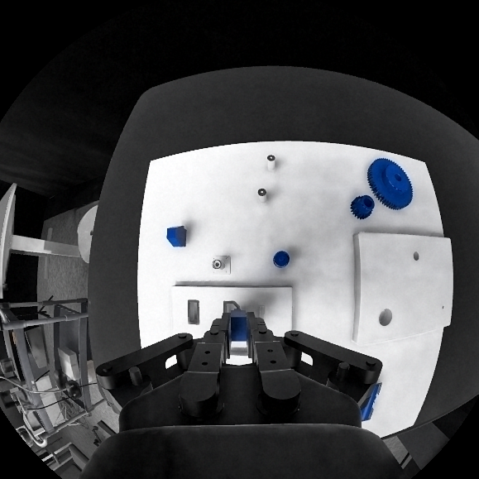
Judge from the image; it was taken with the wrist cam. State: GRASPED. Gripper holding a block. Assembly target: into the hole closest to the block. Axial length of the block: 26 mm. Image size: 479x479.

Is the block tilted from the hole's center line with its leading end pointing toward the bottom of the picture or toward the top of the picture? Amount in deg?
Up, 9°

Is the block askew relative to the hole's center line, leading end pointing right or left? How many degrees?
Left, 10°

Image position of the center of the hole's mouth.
(231, 313)

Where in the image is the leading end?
(238, 317)

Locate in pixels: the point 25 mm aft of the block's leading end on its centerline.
(238, 328)

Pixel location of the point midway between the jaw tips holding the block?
(238, 326)

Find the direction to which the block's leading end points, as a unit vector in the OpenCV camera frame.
[0.00, -0.09, 1.00]

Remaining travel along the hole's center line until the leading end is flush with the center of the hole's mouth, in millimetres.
Unclear at this size: about 0 to 6 mm. A closer look would help.

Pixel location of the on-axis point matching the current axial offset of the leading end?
(230, 314)

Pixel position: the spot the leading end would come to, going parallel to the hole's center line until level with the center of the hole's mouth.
(238, 316)
